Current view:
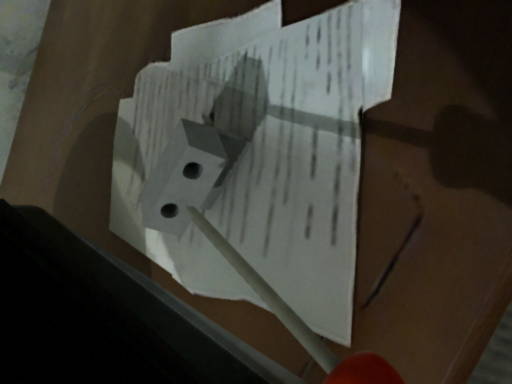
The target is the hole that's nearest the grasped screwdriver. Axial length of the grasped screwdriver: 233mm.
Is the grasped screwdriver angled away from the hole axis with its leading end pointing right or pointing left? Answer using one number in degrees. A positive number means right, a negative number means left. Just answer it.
-16

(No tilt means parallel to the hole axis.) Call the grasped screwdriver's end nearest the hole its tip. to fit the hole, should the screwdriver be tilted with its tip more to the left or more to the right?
right

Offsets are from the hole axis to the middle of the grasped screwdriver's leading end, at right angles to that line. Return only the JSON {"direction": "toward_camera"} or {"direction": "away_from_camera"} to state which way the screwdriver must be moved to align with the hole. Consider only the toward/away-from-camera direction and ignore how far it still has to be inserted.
{"direction": "toward_camera"}

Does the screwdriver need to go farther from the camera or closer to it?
Closer to the camera, by 3.6 mm.

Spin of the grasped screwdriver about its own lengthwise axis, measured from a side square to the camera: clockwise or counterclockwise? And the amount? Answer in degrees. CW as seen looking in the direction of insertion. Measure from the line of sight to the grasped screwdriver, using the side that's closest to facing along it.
Hard to tell from this view: probably between 48° clockwise and 18° clockwise. A closer look or another angle would help.

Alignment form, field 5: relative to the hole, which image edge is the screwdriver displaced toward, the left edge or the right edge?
Left edge

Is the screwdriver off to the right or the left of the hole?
It's off to the left.

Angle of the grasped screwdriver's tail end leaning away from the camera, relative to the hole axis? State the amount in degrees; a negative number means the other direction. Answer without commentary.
-7

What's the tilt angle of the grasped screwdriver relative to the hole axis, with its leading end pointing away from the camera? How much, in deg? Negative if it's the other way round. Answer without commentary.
7

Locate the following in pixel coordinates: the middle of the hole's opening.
[193, 170]

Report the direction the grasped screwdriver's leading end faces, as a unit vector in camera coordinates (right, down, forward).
[-0.50, -0.39, 0.77]

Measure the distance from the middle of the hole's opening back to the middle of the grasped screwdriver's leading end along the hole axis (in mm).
24.9

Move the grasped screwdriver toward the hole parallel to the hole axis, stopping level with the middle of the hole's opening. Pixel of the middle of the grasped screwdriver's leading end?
[180, 179]

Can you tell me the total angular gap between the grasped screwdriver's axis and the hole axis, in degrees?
17
